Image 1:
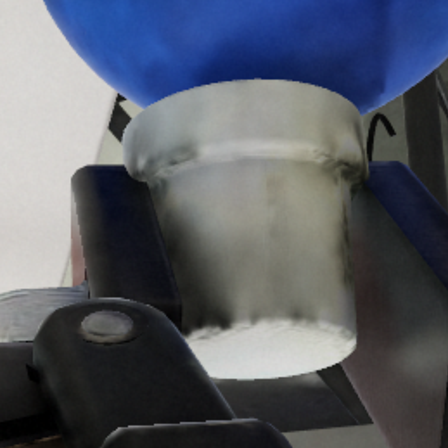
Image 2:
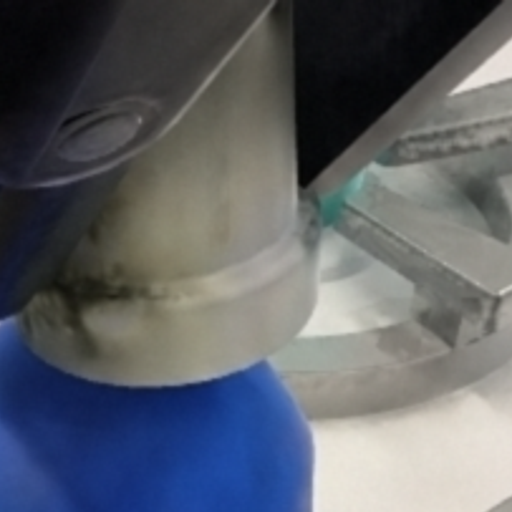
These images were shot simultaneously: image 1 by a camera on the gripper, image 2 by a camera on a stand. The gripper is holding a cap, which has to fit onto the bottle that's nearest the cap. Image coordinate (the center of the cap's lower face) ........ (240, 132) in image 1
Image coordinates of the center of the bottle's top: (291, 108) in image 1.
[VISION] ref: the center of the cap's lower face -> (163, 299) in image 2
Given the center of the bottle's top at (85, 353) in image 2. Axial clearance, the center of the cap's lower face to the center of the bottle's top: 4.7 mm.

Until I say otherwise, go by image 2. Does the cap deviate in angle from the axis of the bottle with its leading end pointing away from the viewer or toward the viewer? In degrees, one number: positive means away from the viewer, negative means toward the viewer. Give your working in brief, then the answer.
Leading end at (163, 299)
10 mm back along its center line: (158, 184)
If it were straight, that would be at (170, 186)
The difference has a component of 2.7 px away from the viewer
At about 6.84 px/mm, that's 2.7 / 6.84 = 0.4 mm
Its back end leans asin(0.4 / 10) = 2° that way, so its leading end points toward the viewer
So: -2
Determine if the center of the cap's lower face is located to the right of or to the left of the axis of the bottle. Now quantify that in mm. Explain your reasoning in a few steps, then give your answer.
Leading end at (163, 299), bottle at (85, 353)
Gap along the axis ≈ 4.7 mm
Pushed straight on, it lands at (160, 346)
Its miss has a component of 74.7 px to the right
Scale that way ≈ 11.61 px/mm
Offset = 74.7 / 11.61 = 6.4 mm
So: right, 6.4 mm
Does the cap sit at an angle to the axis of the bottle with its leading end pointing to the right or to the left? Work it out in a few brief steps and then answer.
Leading end at (163, 299)
10 mm back along its center line: (158, 184)
If it were straight, that would be at (170, 186)
The difference has a component of 11.5 px to the left
At about 12.9 px/mm, that's 11.5 / 12.9 = 0.9 mm
Its back end leans asin(0.9 / 10) = 5° that way, so its leading end points to the right
So: right
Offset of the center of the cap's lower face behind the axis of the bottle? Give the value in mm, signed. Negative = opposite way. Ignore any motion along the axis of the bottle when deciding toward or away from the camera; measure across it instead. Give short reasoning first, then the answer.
Image 2: leading end at (163, 299), bottle at (85, 353)
Image 1: leading end at (240, 132), bottle at (291, 108)
Let g be the gap along the axis, d the offset away from image 2's camera, and s the offset to the right in image 2
s ≈ 6.4 mm
In image 2 it looks 4.4 mm out along the axis: 0.81 g + 0.59 d - 0.02 s = 4.4
In image 1 it looks -5.5 mm across the axis (right is positive): -0.68 d - 0.74 s = -5.5
Solving: g = 4.8 mm, d = 1.1 mm
So: 1.1
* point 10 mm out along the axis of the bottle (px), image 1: (296, 188)
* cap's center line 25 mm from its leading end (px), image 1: (259, 355)
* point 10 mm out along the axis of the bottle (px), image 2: (86, 248)
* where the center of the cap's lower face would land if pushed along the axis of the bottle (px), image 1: (239, 94)
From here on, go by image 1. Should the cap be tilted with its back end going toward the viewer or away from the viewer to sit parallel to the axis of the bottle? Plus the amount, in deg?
toward, 5°
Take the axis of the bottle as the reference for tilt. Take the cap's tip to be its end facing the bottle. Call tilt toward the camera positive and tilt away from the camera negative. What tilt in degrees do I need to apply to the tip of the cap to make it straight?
-5°
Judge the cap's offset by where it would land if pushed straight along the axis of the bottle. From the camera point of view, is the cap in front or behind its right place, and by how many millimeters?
In front, 3.4 mm
